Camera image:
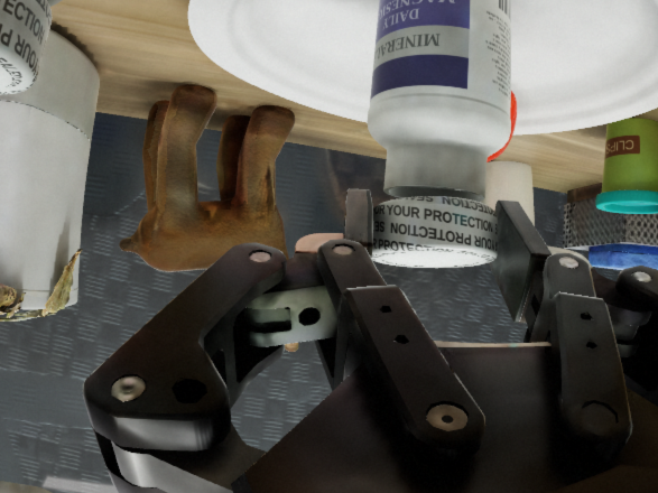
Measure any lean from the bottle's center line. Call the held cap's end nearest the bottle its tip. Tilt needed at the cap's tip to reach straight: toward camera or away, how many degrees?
Toward, 6°
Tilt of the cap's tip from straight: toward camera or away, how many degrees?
Away, 6°
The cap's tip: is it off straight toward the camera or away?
Away, by 6°.
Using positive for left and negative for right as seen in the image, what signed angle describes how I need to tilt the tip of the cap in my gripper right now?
-4°
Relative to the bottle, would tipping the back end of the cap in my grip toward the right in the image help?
No
